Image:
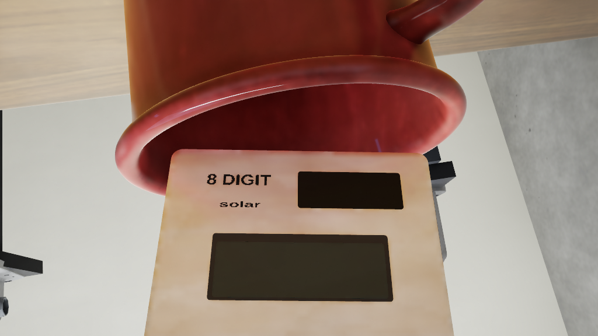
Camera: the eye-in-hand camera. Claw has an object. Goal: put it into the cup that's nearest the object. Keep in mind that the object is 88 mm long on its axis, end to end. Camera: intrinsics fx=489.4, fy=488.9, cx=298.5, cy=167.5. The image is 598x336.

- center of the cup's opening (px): (295, 157)
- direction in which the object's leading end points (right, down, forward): [0.03, -0.87, 0.50]
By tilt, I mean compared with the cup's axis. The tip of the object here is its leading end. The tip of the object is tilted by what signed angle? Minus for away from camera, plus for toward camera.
-14°
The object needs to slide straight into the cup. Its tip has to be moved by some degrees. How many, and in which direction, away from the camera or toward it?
14 degrees, toward the camera.
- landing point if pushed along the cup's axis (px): (297, 127)
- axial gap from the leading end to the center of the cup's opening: 0.0067 m
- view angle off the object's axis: 59 degrees
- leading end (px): (302, 155)
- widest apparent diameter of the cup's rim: 320 px
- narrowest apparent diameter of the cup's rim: 100 px
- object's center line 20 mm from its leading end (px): (300, 239)
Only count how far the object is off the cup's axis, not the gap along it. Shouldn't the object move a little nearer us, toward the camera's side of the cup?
No
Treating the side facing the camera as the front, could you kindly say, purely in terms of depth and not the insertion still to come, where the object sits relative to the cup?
In front of it
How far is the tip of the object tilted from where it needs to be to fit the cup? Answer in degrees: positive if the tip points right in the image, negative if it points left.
+10°
